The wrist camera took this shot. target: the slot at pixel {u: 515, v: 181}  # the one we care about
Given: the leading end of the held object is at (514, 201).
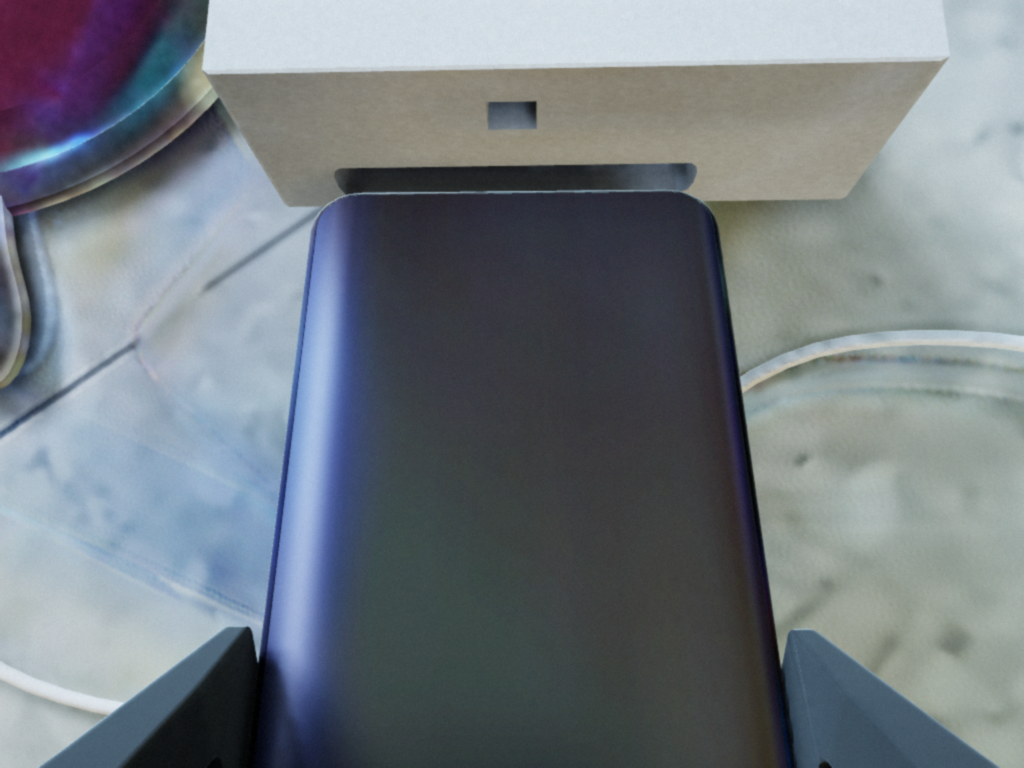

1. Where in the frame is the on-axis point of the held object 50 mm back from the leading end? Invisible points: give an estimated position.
(516, 489)
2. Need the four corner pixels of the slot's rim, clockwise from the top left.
(330, 168), (700, 162), (689, 192), (344, 197)
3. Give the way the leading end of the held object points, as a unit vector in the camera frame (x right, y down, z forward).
[-0.01, -0.89, 0.45]
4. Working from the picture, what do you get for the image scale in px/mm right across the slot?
5.3
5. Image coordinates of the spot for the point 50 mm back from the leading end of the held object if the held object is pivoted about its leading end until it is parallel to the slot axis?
(515, 506)
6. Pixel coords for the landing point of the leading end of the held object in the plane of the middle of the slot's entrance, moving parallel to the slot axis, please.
(514, 126)
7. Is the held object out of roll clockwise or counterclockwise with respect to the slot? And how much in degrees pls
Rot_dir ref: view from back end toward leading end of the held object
Clockwise, 1.2 degrees
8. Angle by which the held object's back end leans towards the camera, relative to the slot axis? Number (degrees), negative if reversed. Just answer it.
12.0
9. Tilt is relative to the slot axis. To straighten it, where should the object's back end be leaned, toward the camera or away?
It should be leaned away from the camera.
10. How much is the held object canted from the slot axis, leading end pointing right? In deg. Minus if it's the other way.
-0.3
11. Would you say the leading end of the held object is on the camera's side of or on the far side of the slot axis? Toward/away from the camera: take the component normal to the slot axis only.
Camera's side
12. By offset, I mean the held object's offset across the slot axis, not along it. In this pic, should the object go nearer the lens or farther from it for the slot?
Farther
